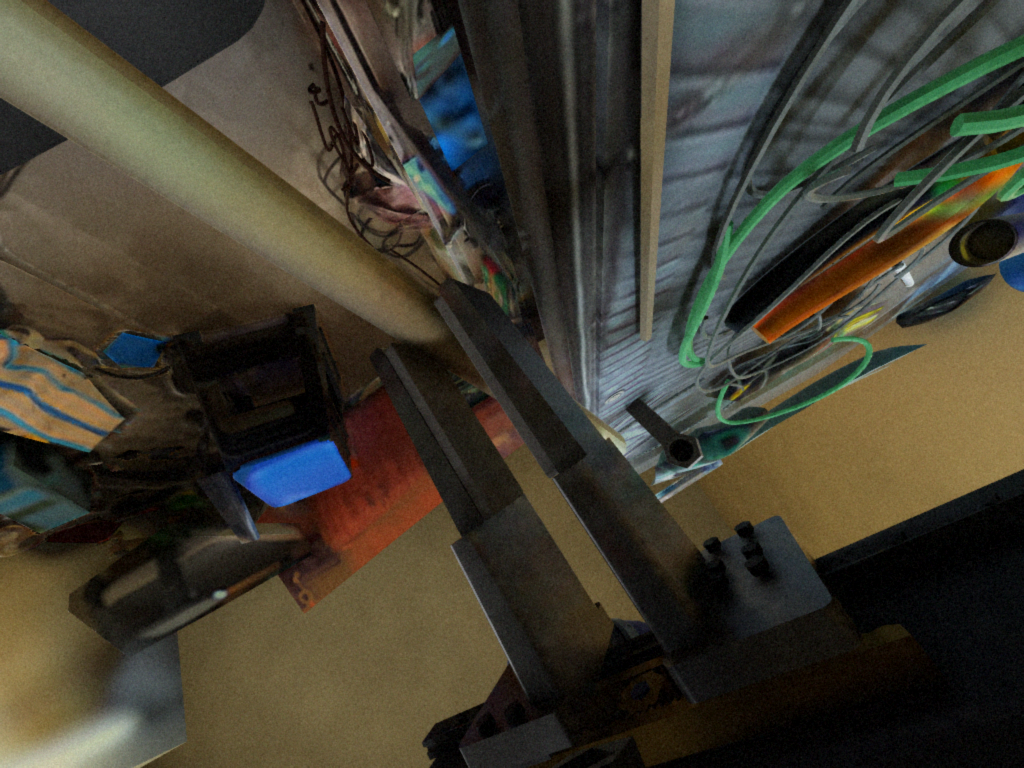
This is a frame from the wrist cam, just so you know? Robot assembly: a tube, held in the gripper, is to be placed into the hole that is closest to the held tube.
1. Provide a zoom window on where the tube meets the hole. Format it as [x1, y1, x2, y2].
[560, 340, 740, 520]
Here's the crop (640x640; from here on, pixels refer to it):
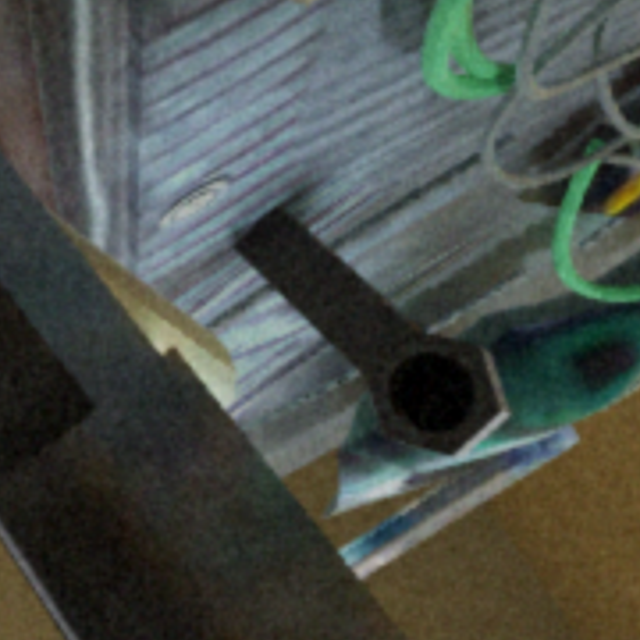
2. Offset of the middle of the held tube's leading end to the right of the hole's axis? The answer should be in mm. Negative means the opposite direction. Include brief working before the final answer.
Leading end at [180, 387], hole at [431, 391]
Gap along the axis ≈ 135.1 mm
Pushed straight in, it lands at [359, 412]
Its miss has a component of 73.4 px left
Scale that way ≈ 5.31 px/mm
Offset = 73.4 / 5.31 = 13.8 mm
Answer: -13.8
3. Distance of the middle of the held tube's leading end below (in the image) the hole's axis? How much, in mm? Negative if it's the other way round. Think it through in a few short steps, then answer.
Leading end at [180, 387], hole at [431, 391]
Gap along the axis ≈ 135.1 mm
Pushed straight in, it lands at [359, 412]
Its miss has a component of 19.0 px toward the bottom of the picture
Scale that way ≈ 5.07 px/mm
Offset = 19.0 / 5.07 = 3.7 mm
Answer: 3.7
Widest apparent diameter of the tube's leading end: 123 px
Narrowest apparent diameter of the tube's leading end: 106 px
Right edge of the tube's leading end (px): [239, 381]
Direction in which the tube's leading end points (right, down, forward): [0.63, 0.43, 0.65]
